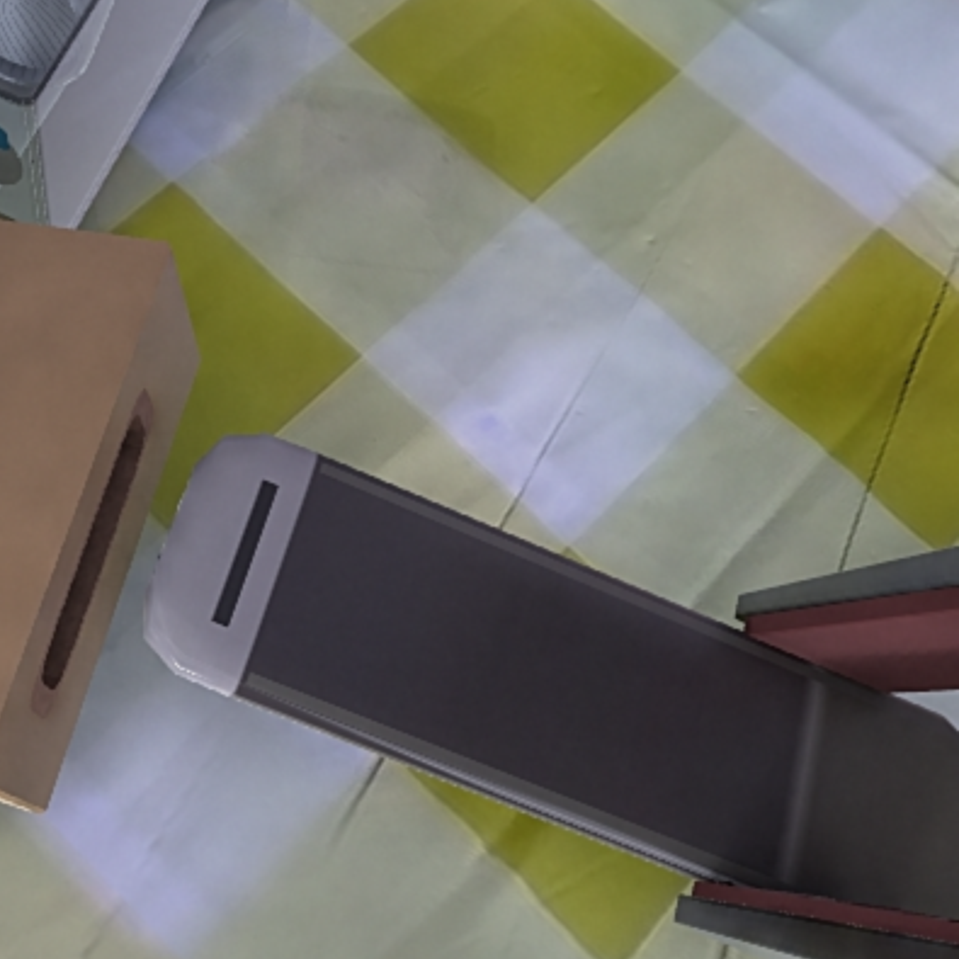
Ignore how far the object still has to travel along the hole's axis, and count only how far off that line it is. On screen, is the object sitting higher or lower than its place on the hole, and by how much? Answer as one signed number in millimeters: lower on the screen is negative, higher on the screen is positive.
+4.2 mm
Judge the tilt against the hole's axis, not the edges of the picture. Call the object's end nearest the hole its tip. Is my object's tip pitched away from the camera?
No.
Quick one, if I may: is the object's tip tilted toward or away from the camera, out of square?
Toward
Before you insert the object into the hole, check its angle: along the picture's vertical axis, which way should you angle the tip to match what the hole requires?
Down
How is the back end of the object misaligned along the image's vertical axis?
Tilted down
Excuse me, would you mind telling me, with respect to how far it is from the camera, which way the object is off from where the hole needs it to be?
Too far from the camera
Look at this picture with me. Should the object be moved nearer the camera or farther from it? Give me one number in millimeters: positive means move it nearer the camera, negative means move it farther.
+9.6 mm
